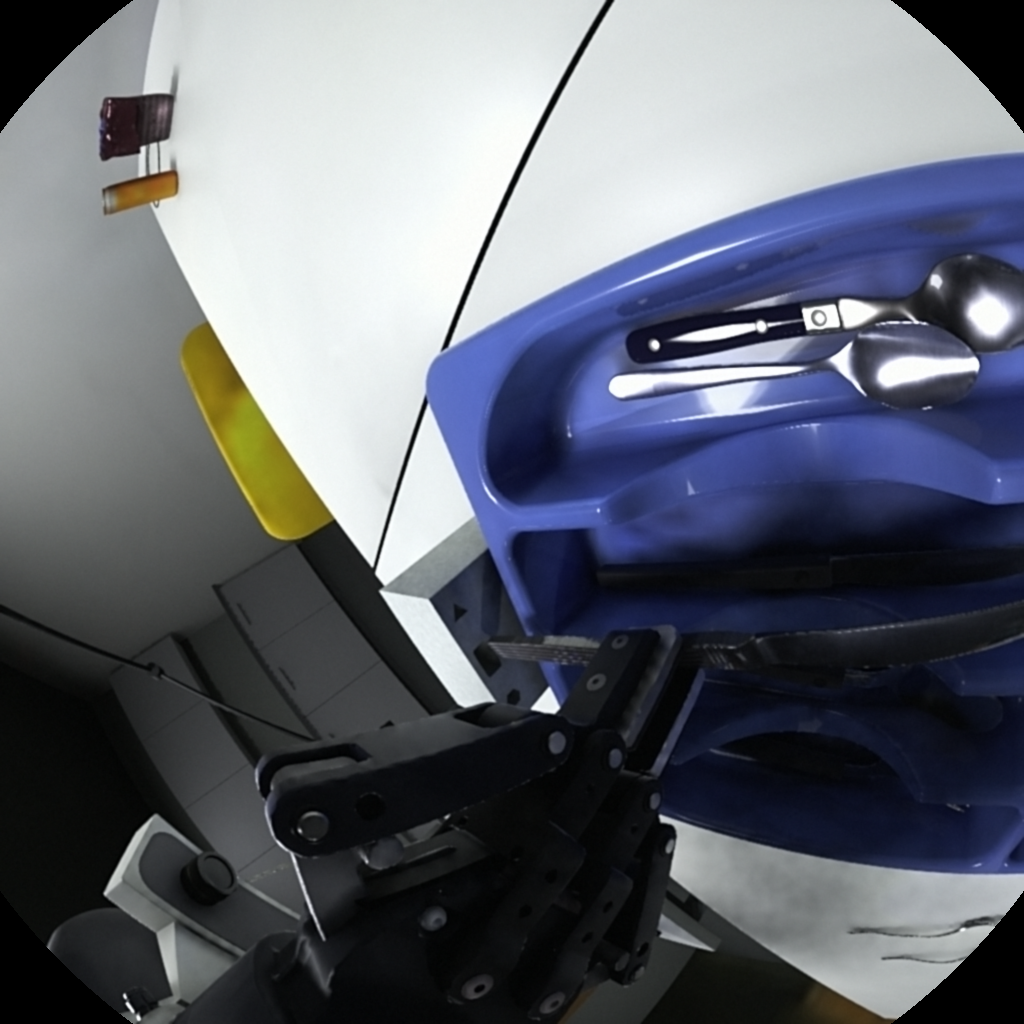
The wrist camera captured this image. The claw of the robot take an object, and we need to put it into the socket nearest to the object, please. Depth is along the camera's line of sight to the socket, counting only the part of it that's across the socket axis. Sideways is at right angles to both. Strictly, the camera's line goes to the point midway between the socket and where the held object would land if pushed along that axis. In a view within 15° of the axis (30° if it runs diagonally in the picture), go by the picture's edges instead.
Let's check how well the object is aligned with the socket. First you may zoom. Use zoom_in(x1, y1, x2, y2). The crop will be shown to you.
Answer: zoom_in(430, 580, 570, 720)
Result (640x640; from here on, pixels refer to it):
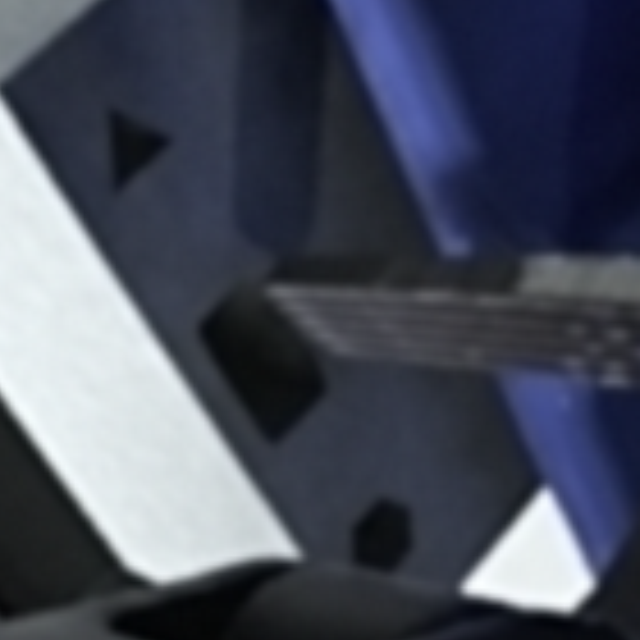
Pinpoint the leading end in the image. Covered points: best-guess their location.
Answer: (303, 304)
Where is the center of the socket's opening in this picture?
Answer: (264, 358)
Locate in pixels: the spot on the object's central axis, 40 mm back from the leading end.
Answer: (560, 321)
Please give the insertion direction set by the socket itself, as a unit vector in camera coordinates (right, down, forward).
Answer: [-0.66, 0.08, 0.74]
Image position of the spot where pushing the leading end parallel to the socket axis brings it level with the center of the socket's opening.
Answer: (261, 293)
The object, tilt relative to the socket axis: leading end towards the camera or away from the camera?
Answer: away
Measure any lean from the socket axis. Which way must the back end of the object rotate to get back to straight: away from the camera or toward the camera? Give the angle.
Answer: Away from the camera, 8.4°
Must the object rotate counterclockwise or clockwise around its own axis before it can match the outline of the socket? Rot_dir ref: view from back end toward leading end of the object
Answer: clockwise
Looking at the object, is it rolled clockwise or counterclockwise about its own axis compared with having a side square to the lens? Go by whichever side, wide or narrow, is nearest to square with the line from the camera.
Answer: clockwise
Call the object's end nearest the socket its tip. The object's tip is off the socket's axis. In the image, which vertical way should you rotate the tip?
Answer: Up
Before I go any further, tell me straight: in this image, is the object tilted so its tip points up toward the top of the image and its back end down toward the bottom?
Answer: No
